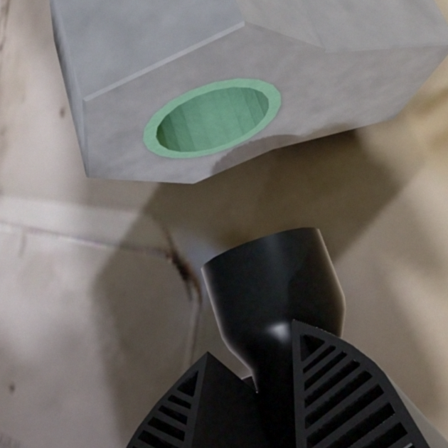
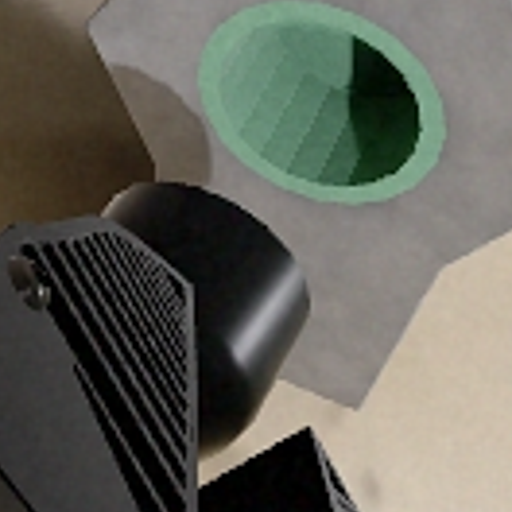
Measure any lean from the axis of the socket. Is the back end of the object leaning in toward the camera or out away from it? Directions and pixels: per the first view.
away

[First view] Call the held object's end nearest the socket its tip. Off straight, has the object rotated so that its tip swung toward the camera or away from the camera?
Toward the camera

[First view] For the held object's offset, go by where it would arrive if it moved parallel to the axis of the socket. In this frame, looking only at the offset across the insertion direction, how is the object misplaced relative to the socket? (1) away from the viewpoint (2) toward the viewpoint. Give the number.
1

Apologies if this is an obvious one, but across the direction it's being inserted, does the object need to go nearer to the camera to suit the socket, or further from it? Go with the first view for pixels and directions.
nearer

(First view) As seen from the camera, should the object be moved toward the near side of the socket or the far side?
near
